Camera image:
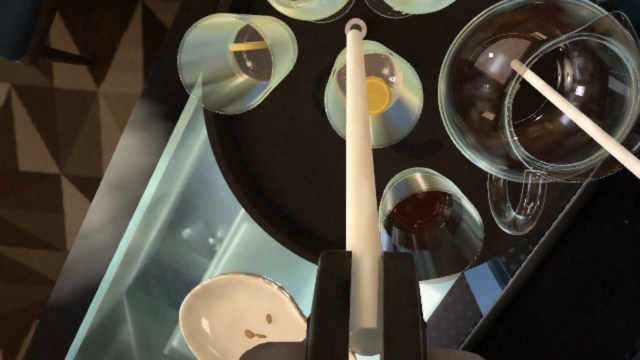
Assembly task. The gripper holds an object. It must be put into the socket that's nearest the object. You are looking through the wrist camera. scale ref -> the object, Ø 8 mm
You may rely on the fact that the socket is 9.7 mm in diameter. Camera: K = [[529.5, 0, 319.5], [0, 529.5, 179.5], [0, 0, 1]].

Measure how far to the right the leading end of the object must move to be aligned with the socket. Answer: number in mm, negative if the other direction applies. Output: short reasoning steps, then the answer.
Leading end at (354,37), socket at (355,29)
Gap along the axis ≈ 150.4 mm
Pushed straight in, it lands at (354,29)
Its miss has a component of 1.0 px to the left
Scale that way ≈ 1.28 px/mm
Offset = 1.0 / 1.28 = 0.8 mm
So: +0.8

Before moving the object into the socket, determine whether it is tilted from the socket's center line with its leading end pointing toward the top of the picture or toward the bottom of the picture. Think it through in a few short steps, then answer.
Leading end at (354,37)
50 mm back along its center line: (355,69)
If it were straight, that would be at (354,42)
The difference has a component of 28.1 px toward the bottom of the picture
At about 2.4 px/mm, that's 28.1 / 2.4 = 11.7 mm
Its tail end leans asin(11.7 / 50) = 14° that way, so its leading end points toward the top of the picture
So: up

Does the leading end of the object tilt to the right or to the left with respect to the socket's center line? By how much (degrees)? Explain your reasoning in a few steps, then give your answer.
Leading end at (354,37)
50 mm back along its center line: (355,69)
If it were straight, that would be at (354,42)
The difference has a component of 2.2 px to the right
At about 2.35 px/mm, that's 2.2 / 2.35 = 0.9 mm
Its tail end leans asin(0.9 / 50) = 1° that way, so its leading end points to the left
So: left, 1°
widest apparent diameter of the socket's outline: 13 px
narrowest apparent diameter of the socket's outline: 12 px
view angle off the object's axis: 16°
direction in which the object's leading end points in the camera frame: [0.04, -0.51, 0.86]
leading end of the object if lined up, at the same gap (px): (355,38)
